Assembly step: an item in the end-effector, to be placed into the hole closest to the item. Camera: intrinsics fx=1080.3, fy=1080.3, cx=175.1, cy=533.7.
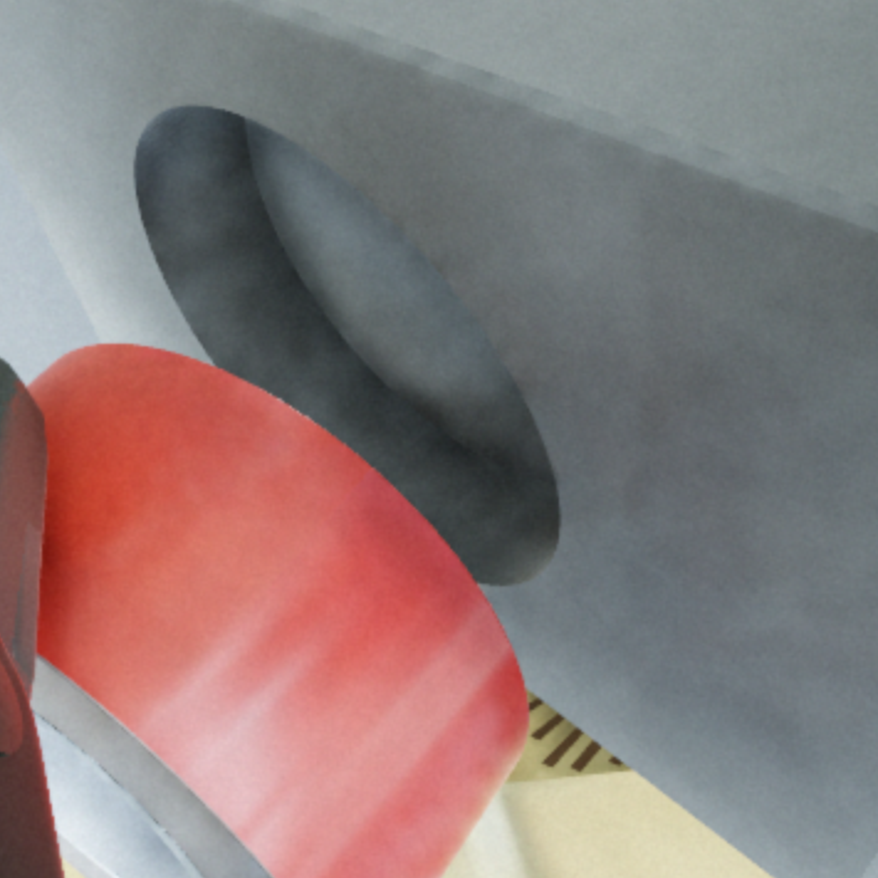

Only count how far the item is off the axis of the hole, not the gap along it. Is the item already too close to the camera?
Yes
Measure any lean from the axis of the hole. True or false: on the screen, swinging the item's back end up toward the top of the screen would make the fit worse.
False
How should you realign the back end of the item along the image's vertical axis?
Tilt it up
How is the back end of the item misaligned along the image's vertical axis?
Tilted down
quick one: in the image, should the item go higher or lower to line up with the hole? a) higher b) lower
a
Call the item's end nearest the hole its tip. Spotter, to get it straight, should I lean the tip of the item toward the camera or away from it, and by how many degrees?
Toward the camera, 14°
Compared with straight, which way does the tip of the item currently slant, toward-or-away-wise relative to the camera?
Away from the camera
